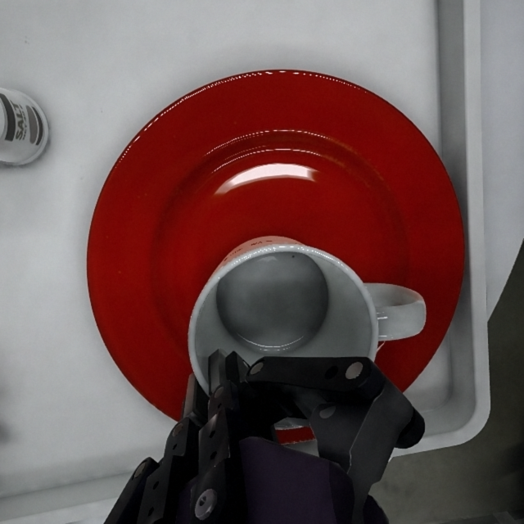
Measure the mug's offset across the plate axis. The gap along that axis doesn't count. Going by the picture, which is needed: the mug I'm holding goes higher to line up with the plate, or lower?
higher

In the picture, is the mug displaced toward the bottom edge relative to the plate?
Yes

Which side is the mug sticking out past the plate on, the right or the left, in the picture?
left

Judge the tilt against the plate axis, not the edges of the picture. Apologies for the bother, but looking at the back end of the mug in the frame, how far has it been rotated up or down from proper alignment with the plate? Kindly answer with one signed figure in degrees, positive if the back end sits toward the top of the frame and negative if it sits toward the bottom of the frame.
+5°

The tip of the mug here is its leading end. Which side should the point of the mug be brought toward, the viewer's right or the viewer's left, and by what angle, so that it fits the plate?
The viewer's left, 5°
